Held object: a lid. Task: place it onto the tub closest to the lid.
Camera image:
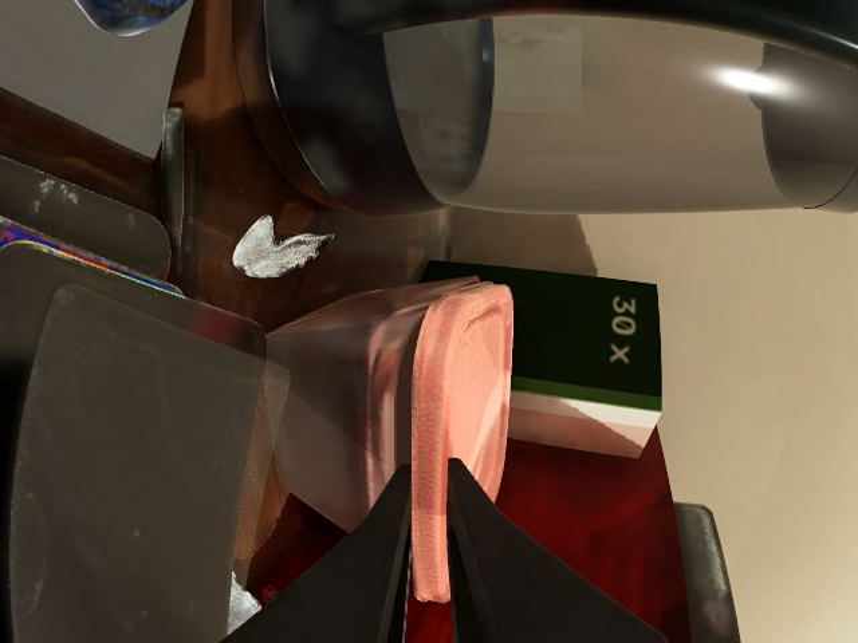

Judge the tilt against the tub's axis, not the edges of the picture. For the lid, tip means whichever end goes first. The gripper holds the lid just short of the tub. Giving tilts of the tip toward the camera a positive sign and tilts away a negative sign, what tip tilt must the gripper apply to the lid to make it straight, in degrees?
+2°
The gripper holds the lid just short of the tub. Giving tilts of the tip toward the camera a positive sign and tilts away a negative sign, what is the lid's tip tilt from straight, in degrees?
-2°
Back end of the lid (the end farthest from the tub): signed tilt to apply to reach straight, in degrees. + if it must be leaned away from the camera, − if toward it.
2°
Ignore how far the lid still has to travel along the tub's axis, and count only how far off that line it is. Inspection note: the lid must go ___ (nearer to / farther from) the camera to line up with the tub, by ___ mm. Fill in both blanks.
Farther from, 5 mm
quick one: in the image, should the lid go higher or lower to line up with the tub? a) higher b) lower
a
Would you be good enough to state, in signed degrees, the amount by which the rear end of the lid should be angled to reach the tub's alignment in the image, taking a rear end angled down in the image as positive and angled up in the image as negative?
+4°
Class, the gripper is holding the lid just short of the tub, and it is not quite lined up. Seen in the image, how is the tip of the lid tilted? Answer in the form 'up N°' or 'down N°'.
down 4°
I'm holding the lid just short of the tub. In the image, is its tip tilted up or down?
Down
